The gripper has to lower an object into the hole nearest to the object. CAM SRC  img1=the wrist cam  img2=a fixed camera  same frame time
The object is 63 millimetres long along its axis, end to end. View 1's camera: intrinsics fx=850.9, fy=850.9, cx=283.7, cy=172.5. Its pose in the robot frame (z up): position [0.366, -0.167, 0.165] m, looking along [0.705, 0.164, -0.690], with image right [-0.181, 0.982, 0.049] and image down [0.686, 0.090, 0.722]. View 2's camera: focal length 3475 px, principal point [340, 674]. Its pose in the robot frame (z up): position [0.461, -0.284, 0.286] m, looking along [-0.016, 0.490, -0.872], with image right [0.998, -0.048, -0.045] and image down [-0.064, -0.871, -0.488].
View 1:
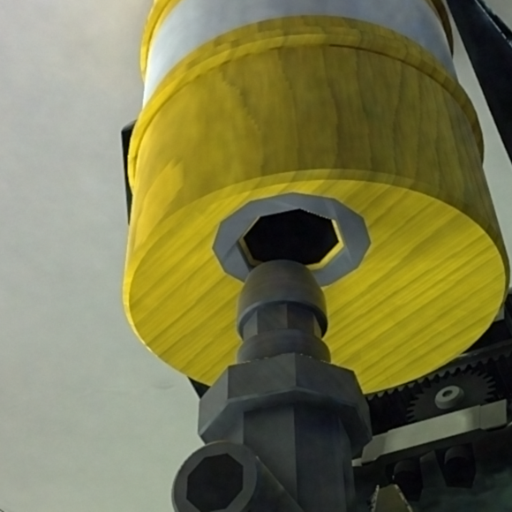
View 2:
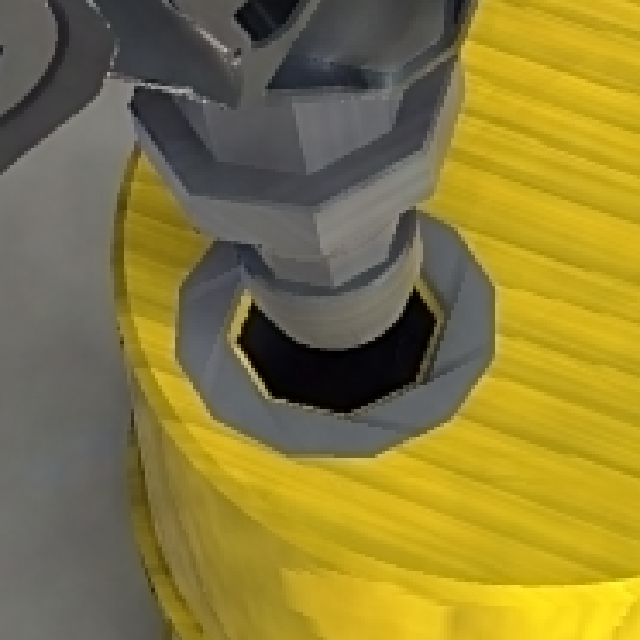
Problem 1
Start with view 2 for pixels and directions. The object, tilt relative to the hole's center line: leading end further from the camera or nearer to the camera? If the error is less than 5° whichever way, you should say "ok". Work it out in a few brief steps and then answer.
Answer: Leading end at [338, 290]
20 mm back along its center line: [301, 113]
If it were straight, that would be at [323, 102]
The difference has a component of 8.6 px nearer to the camera
At about 12.76 px/mm, that's 8.6 / 12.76 = 0.7 mm
Its back end leans asin(0.7 / 20) = 2° that way, so its leading end points further from the camera
=> ok

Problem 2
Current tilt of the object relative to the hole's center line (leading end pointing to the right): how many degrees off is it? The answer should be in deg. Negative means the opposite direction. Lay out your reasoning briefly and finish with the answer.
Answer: Leading end at [338, 290]
20 mm back along its center line: [301, 113]
If it were straight, that would be at [323, 102]
The difference has a component of 23.3 px to the left
At about 16.11 px/mm, that's 23.3 / 16.11 = 1.4 mm
Its back end leans asin(1.4 / 20) = 4° that way, so its leading end points to the right
=> 4

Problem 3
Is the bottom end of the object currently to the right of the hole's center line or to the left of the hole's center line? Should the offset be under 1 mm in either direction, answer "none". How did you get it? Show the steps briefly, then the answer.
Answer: Leading end at [338, 290], hole at [335, 323]
Gap along the axis ≈ 6.3 mm
Pushed straight in, it lands at [342, 344]
Its miss has a component of 5.5 px to the right
Scale that way ≈ 14.53 px/mm
Offset = 5.5 / 14.53 = 0.4 mm
=> none

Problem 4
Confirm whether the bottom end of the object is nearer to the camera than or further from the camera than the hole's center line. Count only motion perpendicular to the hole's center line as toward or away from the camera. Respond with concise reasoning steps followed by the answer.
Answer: View 2: leading end at [338, 290], hole at [335, 323]
View 1: leading end at [280, 281], hole at [291, 245]
Let g be the gap along the axis, d the offset away from view 2's camera, and s the offset to the right in view 2
s ≈ 0.4 mm
In view 2 it looks 2.1 mm out along the axis: 0.57 g + 0.82 d = 2.1
In view 1 it looks -1.8 mm across the axis (right is positive): 0.98 d - 0.21 s = -1.8
Solving: g = 6.2 mm, d = -1.8 mm
=> Nearer

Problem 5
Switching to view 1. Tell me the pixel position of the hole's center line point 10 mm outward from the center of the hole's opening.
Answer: [295, 303]

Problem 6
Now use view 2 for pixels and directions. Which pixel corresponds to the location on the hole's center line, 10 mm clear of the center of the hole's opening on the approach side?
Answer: [328, 236]

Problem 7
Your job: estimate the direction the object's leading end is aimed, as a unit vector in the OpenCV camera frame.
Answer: [0.11, 0.45, 0.88]

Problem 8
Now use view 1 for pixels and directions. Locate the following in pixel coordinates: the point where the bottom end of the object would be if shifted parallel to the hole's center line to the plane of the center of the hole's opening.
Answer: [278, 246]
